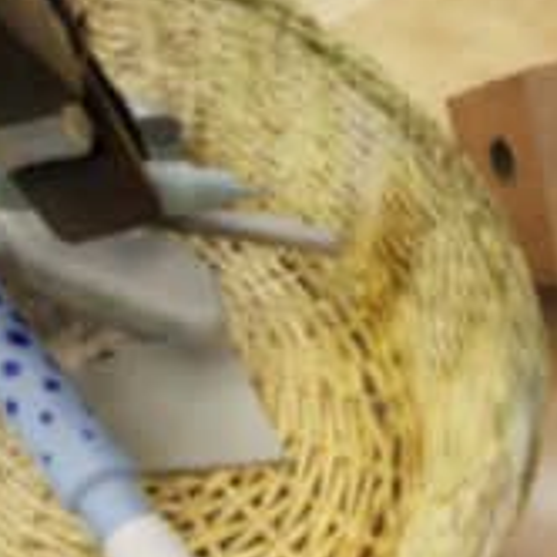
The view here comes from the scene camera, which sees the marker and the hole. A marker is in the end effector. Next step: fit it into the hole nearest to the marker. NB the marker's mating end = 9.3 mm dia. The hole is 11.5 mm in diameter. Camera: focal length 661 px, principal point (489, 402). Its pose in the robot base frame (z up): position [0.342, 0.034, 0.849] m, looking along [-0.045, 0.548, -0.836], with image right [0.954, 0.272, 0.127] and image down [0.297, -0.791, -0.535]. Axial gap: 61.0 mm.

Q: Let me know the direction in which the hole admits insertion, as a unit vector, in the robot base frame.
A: [0.69, 0.72, 0.00]
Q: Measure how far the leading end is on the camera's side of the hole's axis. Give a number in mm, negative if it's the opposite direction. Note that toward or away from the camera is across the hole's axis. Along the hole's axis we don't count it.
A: -6.2
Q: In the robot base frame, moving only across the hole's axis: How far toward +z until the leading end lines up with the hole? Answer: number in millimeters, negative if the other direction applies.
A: -1.5
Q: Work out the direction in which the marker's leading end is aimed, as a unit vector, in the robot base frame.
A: [0.77, 0.60, -0.23]
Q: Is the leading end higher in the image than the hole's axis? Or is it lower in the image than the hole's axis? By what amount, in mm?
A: higher, 7.6 mm
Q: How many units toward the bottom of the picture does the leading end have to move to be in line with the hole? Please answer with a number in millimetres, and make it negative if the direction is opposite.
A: 7.6
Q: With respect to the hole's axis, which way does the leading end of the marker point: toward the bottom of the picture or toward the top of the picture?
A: down
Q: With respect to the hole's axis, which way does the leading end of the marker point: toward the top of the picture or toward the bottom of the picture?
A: down
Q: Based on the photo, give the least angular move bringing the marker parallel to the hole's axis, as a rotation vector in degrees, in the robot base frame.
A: [10, -9, 8]
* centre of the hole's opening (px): (501, 162)
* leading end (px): (266, 191)
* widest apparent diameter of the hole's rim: 45 px
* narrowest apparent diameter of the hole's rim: 21 px
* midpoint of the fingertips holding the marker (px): (107, 205)
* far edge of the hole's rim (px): (492, 164)
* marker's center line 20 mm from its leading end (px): (175, 188)
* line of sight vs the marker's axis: 78°
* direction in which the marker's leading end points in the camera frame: [0.87, -0.12, 0.48]
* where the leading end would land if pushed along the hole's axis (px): (484, 135)
